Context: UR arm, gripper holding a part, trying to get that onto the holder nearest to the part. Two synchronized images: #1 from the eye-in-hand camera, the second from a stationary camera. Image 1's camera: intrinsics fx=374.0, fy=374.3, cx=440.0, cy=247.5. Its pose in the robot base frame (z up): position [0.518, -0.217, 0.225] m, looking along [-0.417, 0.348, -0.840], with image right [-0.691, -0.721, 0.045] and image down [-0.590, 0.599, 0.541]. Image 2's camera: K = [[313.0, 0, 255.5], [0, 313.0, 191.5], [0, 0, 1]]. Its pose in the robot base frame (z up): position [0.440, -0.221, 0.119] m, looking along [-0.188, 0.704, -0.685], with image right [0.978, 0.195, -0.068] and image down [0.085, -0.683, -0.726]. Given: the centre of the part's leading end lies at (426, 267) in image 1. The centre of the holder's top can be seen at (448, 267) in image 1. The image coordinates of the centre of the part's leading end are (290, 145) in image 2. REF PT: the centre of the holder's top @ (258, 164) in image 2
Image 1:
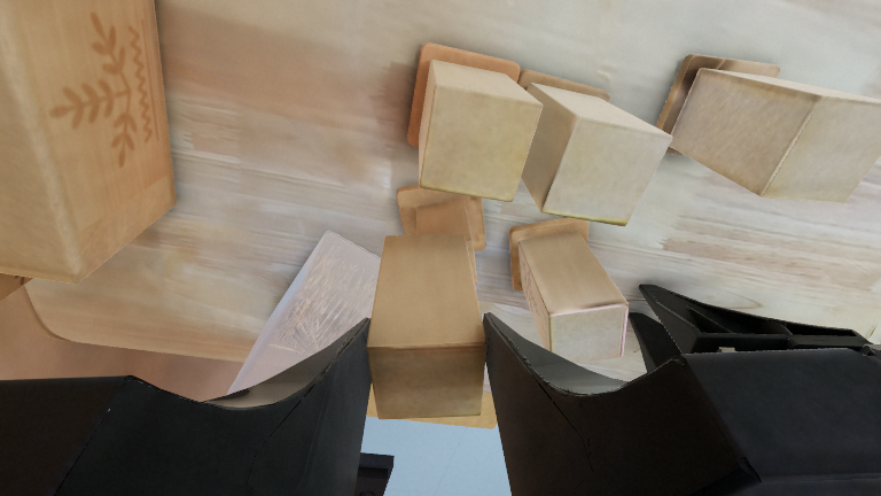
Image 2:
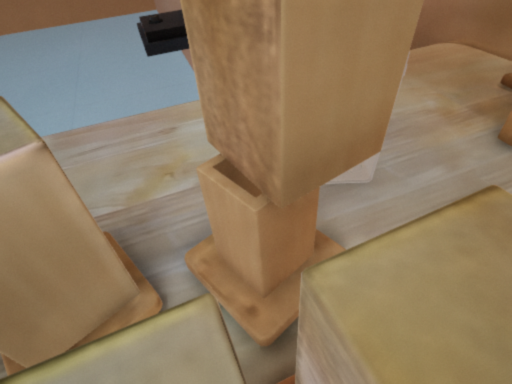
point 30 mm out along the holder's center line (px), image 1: (451, 302)
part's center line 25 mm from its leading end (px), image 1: (426, 296)
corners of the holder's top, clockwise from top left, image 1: (415, 248), (473, 239), (478, 284), (424, 291)
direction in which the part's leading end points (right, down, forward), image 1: [-0.05, -0.52, 0.85]
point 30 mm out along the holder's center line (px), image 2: (251, 78)
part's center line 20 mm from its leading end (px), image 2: (291, 91)
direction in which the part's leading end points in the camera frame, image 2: [0.06, 0.71, 0.70]
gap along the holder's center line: 3 mm
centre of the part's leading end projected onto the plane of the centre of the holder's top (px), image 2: (290, 153)
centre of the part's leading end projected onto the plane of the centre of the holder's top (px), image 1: (426, 264)
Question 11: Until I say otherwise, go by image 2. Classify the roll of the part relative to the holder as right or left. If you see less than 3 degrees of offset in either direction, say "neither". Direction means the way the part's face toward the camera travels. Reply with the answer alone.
left
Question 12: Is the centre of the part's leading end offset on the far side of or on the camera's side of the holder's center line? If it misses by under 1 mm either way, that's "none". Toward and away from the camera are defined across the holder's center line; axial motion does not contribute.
far side
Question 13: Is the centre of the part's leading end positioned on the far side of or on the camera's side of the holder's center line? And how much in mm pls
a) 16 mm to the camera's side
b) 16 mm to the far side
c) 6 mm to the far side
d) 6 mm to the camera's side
c
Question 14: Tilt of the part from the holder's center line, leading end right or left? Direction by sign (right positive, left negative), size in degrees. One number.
-1
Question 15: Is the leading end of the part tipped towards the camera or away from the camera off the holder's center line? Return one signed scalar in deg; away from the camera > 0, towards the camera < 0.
1
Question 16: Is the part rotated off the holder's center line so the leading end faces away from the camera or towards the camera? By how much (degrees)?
1 degree away
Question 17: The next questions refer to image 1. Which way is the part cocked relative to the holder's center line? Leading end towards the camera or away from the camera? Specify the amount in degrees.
1 degree away
